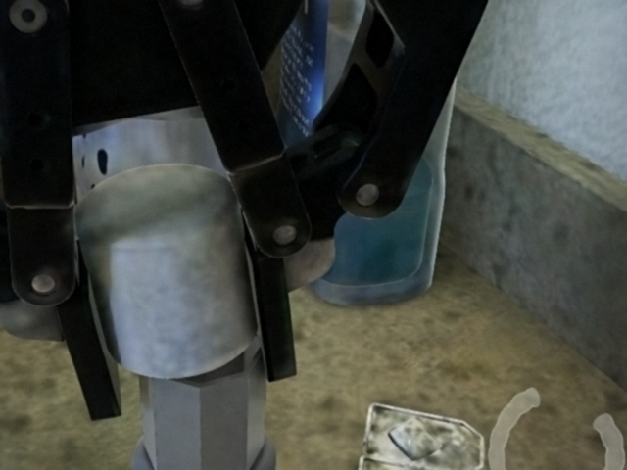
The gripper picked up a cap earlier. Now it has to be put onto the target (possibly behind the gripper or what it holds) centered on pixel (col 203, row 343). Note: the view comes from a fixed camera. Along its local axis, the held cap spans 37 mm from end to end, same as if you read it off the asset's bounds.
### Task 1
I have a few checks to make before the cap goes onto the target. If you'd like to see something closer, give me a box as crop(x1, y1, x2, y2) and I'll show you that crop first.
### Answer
crop(50, 130, 350, 430)
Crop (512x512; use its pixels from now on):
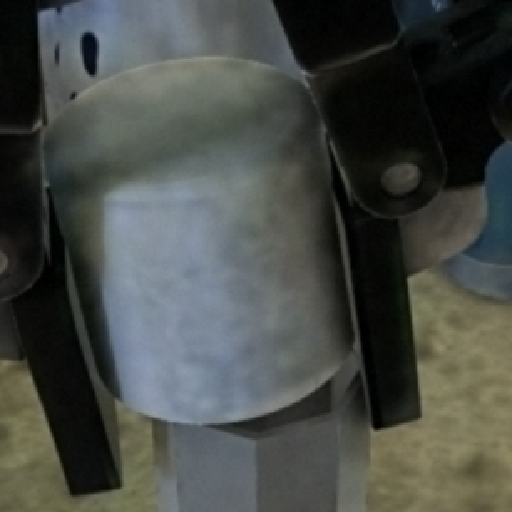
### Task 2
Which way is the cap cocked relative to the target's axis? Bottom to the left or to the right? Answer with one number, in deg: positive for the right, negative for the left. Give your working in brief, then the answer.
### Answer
Bottom at [228, 346]
30 mm back along its center line: [193, 159]
If it were straight, that would be at [224, 159]
The difference has a component of 30.7 px to the left
At about 8.07 px/mm, that's 30.7 / 8.07 = 3.8 mm
Its tail end leans asin(3.8 / 30) = 7° that way, so its bottom points to the right
Answer: 7
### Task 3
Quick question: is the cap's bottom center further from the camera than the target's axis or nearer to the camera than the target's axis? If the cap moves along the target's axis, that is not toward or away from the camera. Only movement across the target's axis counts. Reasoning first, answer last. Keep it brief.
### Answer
Bottom at [228, 346], target at [261, 364]
Gap along the axis ≈ 1.9 mm
Pushed straight on, it lands at [229, 357]
Its miss has a component of 8.0 px further from the camera
Scale that way ≈ 4.7 px/mm
Offset = 8.0 / 4.7 = 1.7 mm
Answer: further
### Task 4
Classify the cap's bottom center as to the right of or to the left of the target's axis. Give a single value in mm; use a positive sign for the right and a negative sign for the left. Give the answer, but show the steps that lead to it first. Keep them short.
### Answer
Bottom at [228, 346], target at [261, 364]
Gap along the axis ≈ 1.9 mm
Pushed straight on, it lands at [229, 357]
Its miss has a component of 32.6 px to the left
Scale that way ≈ 7.4 px/mm
Offset = 32.6 / 7.4 = 4.4 mm
Answer: -4.4
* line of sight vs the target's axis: 50°
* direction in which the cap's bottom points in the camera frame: [0.07, 0.84, 0.54]
